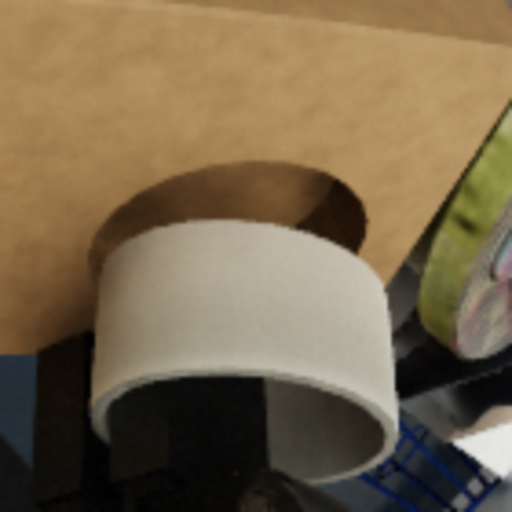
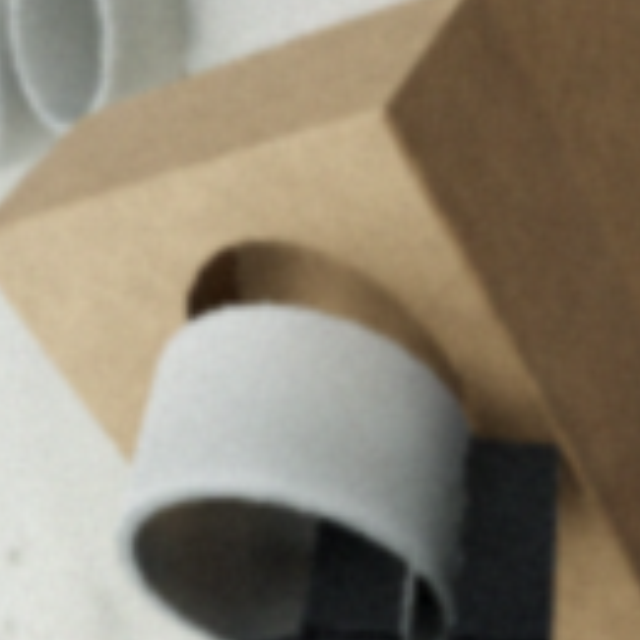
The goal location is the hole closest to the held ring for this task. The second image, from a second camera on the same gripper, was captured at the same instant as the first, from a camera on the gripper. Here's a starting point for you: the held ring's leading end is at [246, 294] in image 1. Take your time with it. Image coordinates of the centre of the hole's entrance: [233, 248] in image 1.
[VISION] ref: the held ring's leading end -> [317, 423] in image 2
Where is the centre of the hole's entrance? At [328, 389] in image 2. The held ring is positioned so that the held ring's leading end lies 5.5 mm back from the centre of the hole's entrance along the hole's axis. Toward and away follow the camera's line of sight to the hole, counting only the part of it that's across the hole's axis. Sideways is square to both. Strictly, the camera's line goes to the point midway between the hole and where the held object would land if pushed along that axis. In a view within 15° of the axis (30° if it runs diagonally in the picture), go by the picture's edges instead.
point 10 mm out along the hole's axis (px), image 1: [258, 316]
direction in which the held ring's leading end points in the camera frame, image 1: [0.04, -0.80, 0.60]
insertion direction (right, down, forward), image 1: [-0.24, -0.74, 0.63]
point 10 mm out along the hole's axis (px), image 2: [287, 463]
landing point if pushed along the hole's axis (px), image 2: [340, 382]
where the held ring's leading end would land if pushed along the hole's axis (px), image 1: [232, 258]
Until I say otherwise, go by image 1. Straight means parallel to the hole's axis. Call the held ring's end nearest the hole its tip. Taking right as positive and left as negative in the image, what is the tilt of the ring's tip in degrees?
16°
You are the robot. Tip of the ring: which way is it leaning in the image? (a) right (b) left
a
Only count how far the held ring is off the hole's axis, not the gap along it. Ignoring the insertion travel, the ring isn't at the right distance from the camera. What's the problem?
It's too far from the camera.
